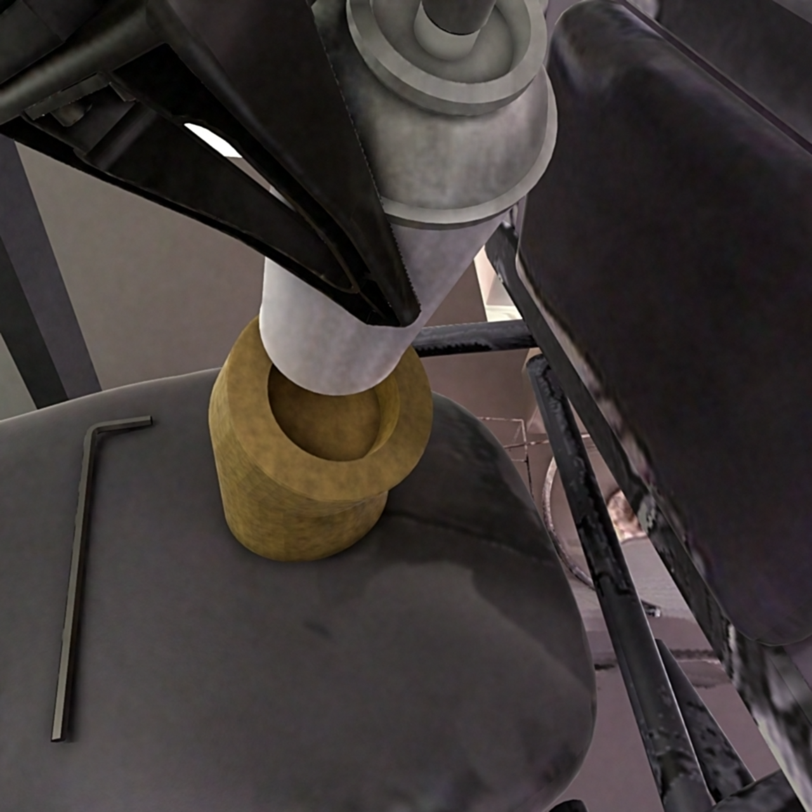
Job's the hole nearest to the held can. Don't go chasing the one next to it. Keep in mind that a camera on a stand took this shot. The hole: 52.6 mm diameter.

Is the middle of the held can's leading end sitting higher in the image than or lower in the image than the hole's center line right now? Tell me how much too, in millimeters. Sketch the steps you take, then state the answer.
Leading end at (334, 325), hole at (336, 393)
Gap along the axis ≈ 20.8 mm
Pushed straight in, it lands at (316, 347)
Its miss has a component of 42.0 px up in the image
Scale that way ≈ 2.44 px/mm
Offset = 42.0 / 2.44 = 17.2 mm
Answer: Higher, 17.2 mm

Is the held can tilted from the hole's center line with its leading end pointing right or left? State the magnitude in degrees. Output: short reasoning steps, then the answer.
Leading end at (334, 325)
50 mm back along its center line: (358, 262)
If it were straight, that would be at (391, 255)
The difference has a component of 32.4 px left
At about 3.36 px/mm, that's 32.4 / 3.36 = 9.6 mm
Its back end leans asin(9.6 / 50) = 11° that way, so its leading end points right
Answer: Right, 11°

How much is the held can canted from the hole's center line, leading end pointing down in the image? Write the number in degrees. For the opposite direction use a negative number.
-5

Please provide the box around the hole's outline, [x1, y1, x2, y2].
[267, 329, 399, 461]

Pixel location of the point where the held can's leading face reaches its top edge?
(337, 259)

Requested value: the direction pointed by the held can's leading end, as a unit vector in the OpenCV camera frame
[-0.24, 0.24, 0.94]

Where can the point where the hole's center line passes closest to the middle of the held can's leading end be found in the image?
(356, 374)
